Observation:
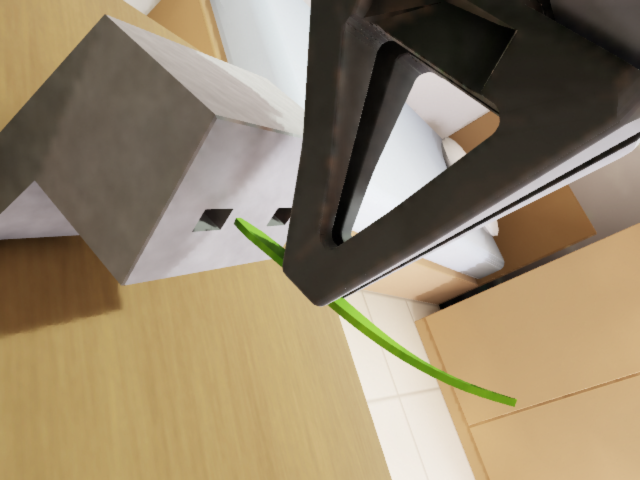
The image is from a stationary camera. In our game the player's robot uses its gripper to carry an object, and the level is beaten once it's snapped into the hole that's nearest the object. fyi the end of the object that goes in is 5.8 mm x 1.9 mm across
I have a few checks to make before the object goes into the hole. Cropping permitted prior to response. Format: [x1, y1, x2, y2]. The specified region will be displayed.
[130, 130, 300, 300]
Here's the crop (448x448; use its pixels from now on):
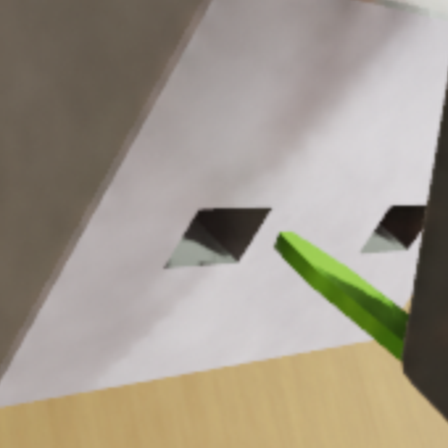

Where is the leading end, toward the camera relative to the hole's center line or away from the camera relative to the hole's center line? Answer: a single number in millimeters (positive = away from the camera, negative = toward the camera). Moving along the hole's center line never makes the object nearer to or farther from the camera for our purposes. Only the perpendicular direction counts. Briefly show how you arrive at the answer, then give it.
Leading end at (282, 239), hole at (219, 237)
Gap along the axis ≈ 3.7 mm
Pushed straight in, it lands at (260, 217)
Its miss has a component of 13.6 px away from the camera
Scale that way ≈ 4.67 px/mm
Offset = 13.6 / 4.67 = 2.9 mm
Final answer: +2.9

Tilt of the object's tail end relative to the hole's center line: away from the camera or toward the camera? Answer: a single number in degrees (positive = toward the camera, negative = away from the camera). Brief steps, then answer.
If it were straight, the object would be seen about 63° from end-on
It's seen about 59° from end-on
Its tail end leans 63 - 59 = 4° toward the camera, so its leading end points away from the camera
Final answer: +4

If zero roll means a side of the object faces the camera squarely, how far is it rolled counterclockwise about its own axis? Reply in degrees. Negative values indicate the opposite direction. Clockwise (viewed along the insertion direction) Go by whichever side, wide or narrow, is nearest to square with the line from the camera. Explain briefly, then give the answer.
Across its leading end, its midline runs from (278, 246) to (285, 231)
Square to the camera, that would run from (276, 246) to (287, 232)
So it's rolled about 27° counterclockwise
Final answer: +27

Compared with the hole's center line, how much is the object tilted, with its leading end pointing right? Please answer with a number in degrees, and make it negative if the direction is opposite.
-6

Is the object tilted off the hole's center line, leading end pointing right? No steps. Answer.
no

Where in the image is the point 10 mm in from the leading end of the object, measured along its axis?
(348, 291)

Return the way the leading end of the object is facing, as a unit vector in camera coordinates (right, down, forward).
[-0.74, -0.55, 0.38]

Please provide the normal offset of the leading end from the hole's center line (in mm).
5.4 mm
